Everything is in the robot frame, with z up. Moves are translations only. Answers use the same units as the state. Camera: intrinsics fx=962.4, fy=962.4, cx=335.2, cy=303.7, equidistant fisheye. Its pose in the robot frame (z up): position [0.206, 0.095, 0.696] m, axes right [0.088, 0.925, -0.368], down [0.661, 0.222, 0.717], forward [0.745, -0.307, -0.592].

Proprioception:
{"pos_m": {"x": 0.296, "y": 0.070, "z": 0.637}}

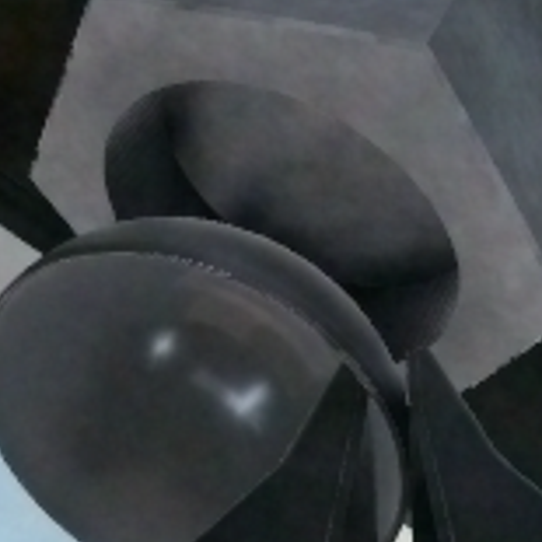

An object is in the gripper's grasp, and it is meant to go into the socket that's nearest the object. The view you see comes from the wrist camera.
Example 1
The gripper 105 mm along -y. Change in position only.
{"x": 0.000, "y": -0.105, "z": 0.000}

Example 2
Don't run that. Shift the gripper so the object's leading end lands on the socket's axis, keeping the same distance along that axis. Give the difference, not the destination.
{"x": -0.011, "y": 0.002, "z": 0.000}
